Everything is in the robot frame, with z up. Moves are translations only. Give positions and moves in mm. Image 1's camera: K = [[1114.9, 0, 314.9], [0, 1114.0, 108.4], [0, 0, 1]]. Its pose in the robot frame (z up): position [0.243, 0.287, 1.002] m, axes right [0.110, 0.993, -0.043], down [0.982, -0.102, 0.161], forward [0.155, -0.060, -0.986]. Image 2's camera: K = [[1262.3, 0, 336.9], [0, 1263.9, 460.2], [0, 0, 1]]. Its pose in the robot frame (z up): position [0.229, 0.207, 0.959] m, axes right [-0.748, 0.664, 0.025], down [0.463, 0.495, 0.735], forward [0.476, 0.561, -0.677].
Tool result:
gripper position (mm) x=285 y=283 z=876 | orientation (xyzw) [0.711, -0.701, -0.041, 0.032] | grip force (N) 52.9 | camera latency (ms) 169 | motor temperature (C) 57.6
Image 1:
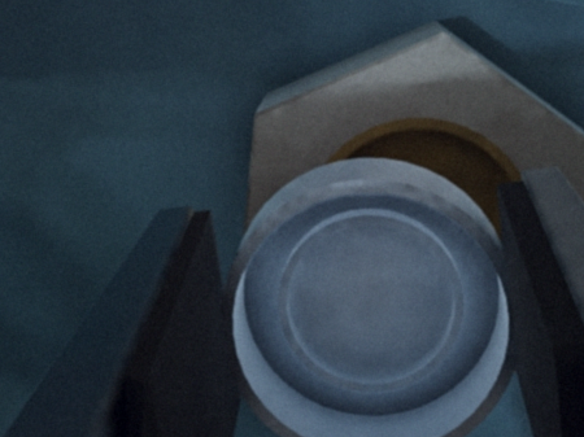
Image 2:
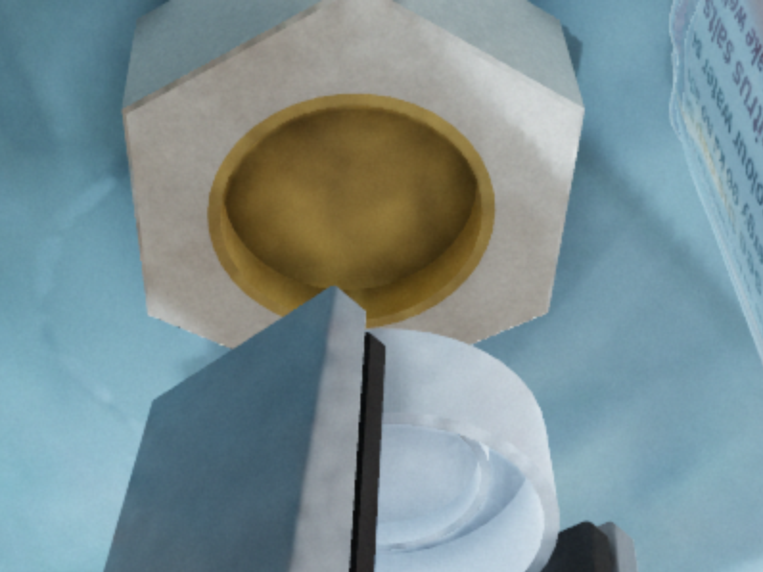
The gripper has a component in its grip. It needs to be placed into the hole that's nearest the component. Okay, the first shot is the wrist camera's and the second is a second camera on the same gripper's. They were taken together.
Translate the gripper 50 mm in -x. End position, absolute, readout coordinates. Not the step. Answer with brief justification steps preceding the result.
Now at x=285 y=283 z=876
Move by x=-50 y=0 z=0
x: 285 - 50 = 235
y: 283 + 0 = 283
z: 876 + 0 = 876
Answer: x=235 y=283 z=876
